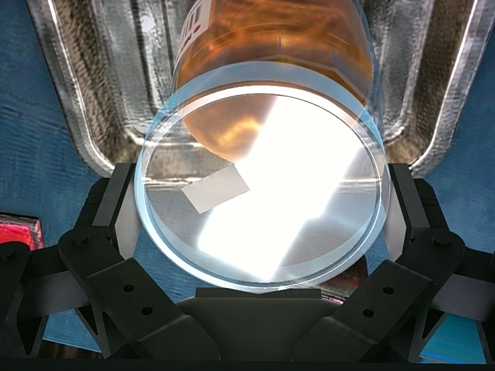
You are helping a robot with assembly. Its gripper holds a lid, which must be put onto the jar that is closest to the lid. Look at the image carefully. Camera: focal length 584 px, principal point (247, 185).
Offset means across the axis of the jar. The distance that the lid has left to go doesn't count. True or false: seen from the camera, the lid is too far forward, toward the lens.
True

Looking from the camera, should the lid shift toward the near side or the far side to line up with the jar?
Far side

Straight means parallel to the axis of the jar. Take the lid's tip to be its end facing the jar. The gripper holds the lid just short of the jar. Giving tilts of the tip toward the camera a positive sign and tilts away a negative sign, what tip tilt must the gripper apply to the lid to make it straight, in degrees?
+12°

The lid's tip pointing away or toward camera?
away

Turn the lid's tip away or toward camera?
toward

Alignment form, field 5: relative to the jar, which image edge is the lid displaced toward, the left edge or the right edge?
Left edge

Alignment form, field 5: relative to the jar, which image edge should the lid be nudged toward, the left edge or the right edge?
Right edge

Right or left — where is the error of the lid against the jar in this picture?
Left
